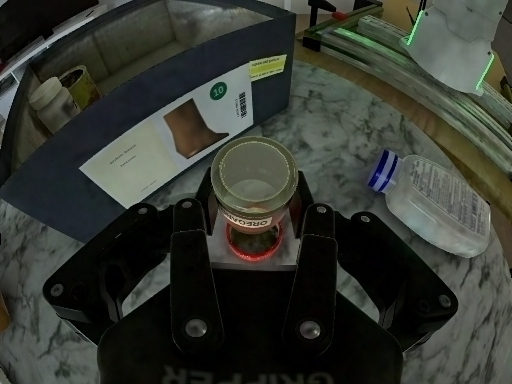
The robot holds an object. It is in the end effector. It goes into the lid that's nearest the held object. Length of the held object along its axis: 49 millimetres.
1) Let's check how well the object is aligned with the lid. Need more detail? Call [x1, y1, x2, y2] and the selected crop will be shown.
[190, 160, 330, 300]
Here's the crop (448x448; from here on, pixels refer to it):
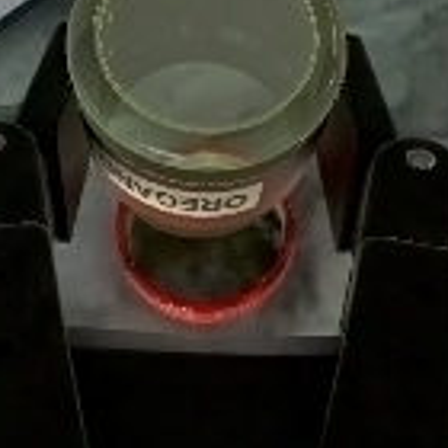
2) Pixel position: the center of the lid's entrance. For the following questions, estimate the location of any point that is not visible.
(204, 223)
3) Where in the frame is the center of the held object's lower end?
(199, 146)
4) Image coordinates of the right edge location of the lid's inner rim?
(287, 212)
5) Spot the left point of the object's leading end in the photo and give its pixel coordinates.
(104, 155)
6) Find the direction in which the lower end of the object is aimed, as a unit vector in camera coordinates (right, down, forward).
[-0.04, 0.42, 0.91]
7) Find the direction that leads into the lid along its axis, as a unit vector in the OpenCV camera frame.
[0.04, 0.47, 0.88]
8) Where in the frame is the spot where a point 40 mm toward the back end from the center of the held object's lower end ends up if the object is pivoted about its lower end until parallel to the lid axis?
(186, 44)
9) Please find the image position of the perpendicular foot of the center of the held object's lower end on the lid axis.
(198, 180)
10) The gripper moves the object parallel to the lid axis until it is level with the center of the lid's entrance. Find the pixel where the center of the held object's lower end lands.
(205, 193)
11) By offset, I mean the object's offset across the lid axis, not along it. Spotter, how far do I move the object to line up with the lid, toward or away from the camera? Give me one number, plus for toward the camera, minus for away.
+7.7 mm
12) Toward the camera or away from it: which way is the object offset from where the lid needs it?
Away
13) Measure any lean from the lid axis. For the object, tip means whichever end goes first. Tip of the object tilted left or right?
Left
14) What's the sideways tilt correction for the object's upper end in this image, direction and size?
Left, 4°
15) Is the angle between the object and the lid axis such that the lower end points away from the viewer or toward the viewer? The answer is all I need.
Away
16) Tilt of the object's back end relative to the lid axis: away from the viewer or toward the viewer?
Toward
